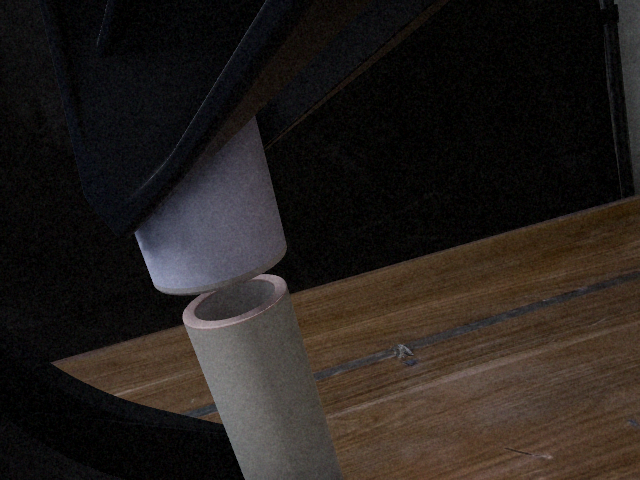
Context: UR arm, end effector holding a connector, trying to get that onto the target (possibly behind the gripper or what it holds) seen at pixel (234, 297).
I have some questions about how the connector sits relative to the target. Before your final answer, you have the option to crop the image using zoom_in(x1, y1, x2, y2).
zoom_in(110, 130, 320, 340)
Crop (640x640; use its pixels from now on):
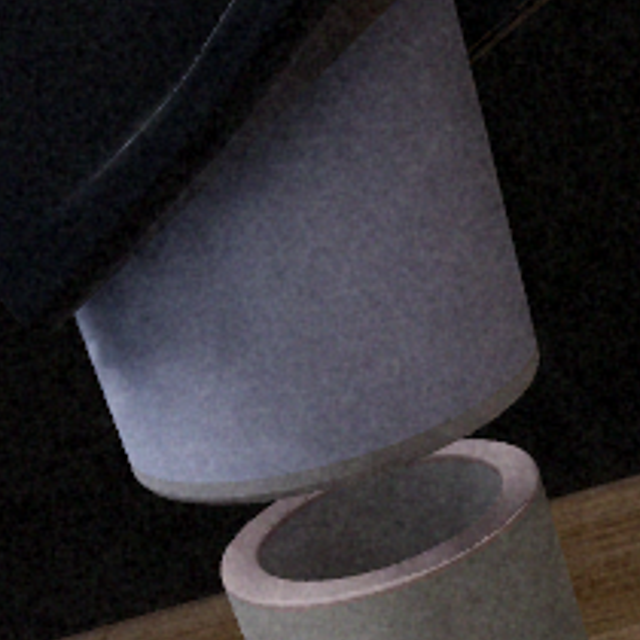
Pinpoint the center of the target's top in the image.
(380, 511)
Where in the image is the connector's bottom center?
(343, 408)
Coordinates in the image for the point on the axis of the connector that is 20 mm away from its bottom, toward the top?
(272, 175)
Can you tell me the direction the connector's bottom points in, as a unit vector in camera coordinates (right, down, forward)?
[0.20, 0.92, 0.33]
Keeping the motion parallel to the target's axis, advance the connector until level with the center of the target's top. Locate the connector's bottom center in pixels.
(373, 498)
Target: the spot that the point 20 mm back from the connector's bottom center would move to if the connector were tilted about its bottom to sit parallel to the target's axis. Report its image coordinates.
(264, 177)
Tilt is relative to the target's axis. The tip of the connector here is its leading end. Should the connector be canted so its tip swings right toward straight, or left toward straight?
Right
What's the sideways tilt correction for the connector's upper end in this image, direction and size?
Left, 2°
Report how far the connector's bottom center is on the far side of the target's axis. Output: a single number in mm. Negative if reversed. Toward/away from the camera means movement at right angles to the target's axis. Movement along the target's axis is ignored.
3
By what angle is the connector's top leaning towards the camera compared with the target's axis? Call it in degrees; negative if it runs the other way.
1
